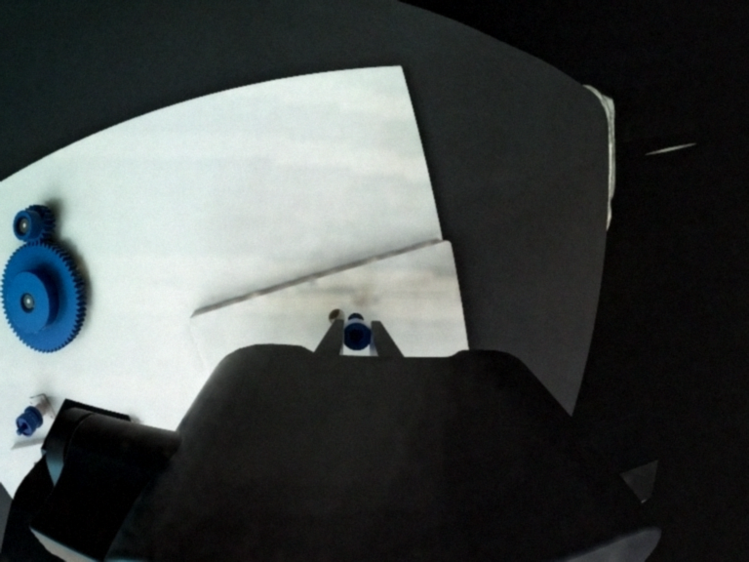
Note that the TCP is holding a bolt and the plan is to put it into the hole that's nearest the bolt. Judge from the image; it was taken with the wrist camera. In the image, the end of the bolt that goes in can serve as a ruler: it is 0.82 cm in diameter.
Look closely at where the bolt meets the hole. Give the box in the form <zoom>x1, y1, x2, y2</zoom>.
<zoom>310, 270, 410, 370</zoom>
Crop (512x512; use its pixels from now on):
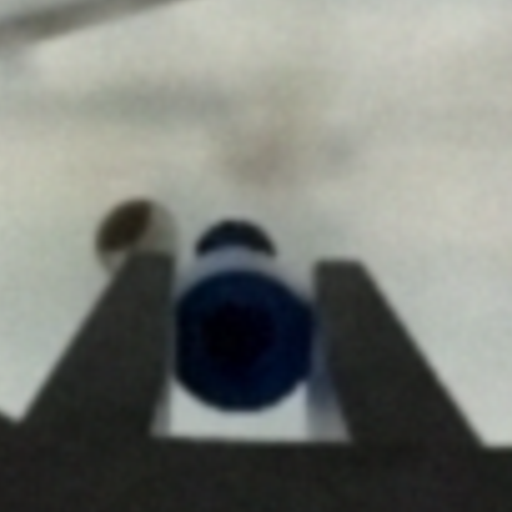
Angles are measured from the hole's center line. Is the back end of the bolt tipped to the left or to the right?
left
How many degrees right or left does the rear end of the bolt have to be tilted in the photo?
16° right.
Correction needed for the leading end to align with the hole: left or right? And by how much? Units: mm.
7.7 mm left
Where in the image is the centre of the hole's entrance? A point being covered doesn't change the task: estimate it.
(140, 242)
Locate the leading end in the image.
(234, 259)
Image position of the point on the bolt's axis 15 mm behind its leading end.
(235, 298)
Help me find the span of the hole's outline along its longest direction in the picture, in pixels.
88
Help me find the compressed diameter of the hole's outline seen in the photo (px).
83
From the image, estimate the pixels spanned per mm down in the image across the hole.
9.5
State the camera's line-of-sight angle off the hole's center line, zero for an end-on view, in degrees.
19
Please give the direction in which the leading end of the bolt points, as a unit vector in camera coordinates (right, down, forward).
[-0.06, -0.13, 0.99]
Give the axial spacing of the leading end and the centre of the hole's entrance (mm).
7.8
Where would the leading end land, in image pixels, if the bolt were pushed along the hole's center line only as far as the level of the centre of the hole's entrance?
(213, 240)
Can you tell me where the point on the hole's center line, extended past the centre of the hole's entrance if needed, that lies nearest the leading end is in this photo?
(158, 261)
